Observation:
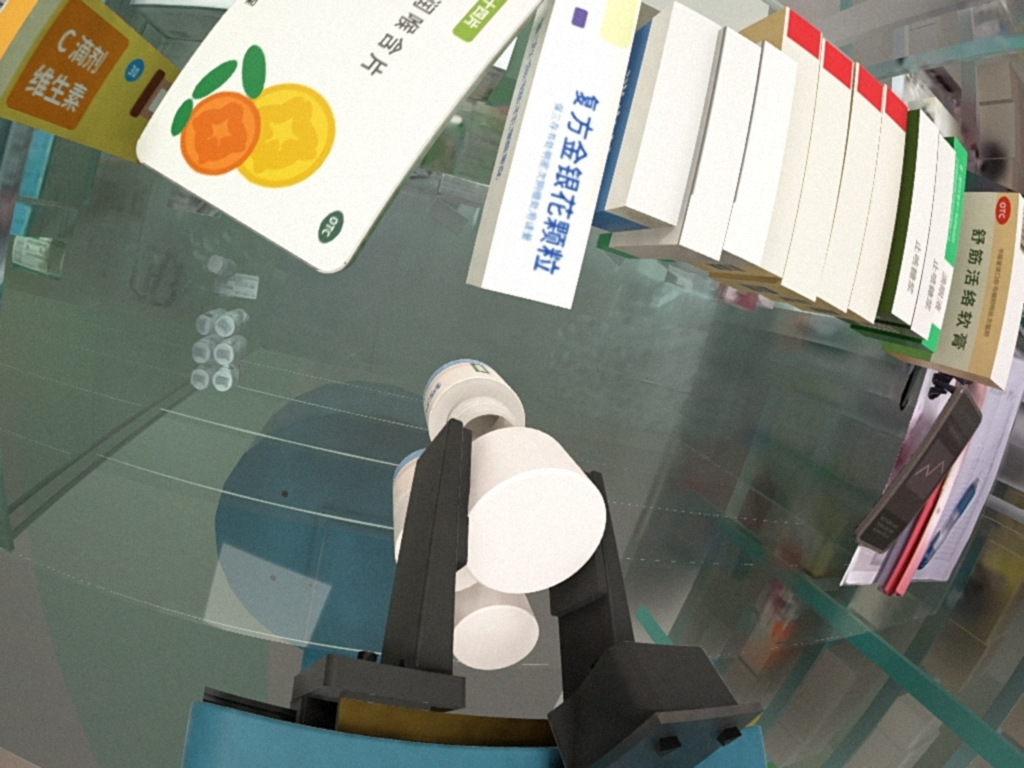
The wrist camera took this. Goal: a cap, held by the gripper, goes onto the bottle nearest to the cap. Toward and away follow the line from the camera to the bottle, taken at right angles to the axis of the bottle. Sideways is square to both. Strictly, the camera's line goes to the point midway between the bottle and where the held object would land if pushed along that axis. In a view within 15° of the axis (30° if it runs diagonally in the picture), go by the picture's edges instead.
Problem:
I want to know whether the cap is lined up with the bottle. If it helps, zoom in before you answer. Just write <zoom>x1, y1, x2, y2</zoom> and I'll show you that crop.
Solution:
<zoom>390, 380, 610, 600</zoom>
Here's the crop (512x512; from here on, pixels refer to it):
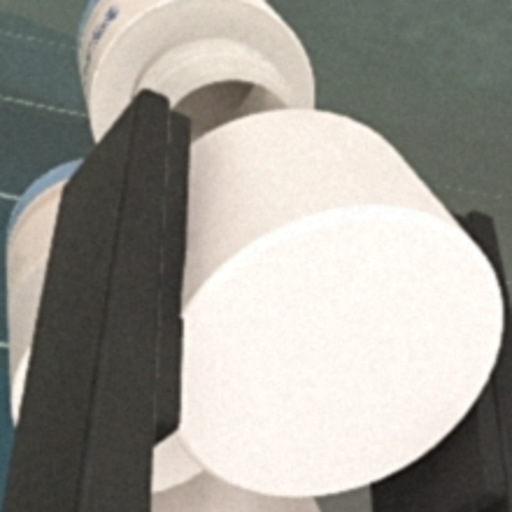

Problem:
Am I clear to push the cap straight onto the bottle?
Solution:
No. Tilt the cap's tail end 6.3 degrees toward the camera, pivoting on its leading end. Then push it straight on.
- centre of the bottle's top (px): [228, 150]
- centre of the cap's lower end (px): [276, 250]
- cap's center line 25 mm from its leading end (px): [337, 360]
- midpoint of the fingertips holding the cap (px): [282, 208]
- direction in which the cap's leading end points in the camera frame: [-0.28, -0.32, 0.90]
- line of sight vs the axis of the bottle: 23.1 degrees
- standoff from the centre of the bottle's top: 35 mm
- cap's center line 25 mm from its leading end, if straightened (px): [326, 344]
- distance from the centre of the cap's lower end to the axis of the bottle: 1 mm
